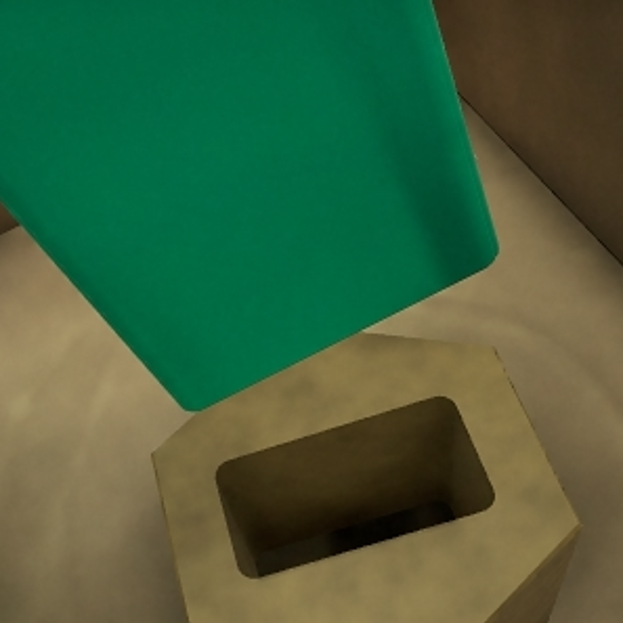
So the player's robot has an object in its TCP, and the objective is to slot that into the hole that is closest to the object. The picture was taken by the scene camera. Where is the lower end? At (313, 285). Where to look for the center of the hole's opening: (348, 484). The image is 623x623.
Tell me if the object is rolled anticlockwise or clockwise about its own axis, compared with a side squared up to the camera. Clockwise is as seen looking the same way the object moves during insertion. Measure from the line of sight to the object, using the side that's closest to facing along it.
clockwise
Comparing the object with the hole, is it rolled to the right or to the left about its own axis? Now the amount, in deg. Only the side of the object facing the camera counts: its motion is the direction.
right, 0.8°
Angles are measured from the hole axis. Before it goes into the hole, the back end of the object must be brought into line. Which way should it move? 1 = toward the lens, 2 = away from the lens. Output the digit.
1
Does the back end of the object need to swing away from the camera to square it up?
No
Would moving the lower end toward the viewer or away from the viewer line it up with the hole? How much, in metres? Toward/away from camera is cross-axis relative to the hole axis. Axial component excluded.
toward, 0.004 m
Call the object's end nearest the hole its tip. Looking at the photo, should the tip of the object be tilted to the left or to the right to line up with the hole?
To the left.
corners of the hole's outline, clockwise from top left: (211, 465), (450, 391), (501, 506), (241, 583)
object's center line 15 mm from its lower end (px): (239, 149)
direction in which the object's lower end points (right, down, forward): [0.44, 0.46, 0.77]
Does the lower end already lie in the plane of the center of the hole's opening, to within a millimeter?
no
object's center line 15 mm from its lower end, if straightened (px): (288, 142)
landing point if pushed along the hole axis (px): (344, 455)
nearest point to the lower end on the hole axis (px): (319, 320)
